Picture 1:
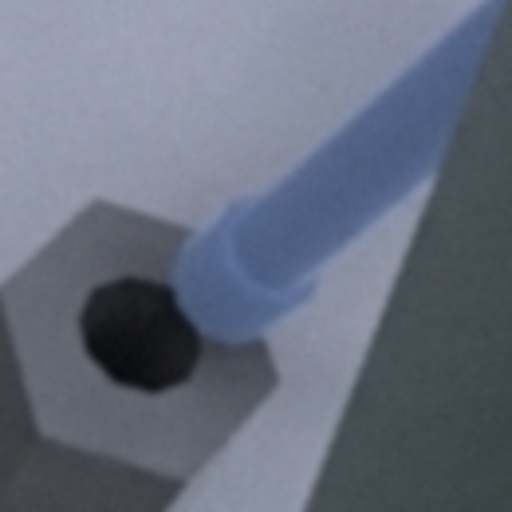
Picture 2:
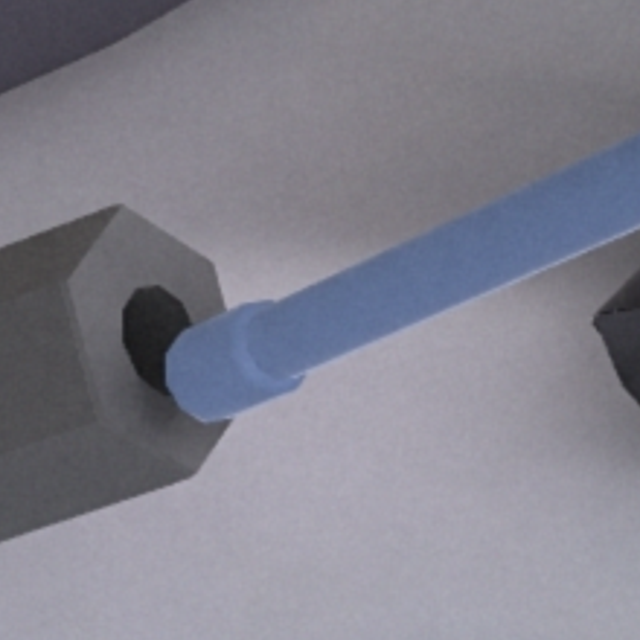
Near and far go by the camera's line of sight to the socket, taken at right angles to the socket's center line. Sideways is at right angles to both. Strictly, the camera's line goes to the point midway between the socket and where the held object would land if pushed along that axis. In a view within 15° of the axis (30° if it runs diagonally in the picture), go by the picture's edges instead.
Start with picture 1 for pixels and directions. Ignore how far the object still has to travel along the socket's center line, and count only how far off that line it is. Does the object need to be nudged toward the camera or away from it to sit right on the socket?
Toward it
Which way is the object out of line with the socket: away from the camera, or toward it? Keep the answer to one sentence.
It is out of line away from the camera.
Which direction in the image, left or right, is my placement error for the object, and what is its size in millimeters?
Right, 2.7 mm
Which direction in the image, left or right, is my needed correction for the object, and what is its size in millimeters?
Left, 2.7 mm
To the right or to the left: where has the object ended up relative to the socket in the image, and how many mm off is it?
To the right, 2.7 mm
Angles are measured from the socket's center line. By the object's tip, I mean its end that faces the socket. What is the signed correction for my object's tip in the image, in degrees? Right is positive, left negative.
7°
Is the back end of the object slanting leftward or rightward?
It slants rightward.
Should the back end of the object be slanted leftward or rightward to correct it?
It should be slanted leftward.
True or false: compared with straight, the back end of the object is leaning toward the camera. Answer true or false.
true
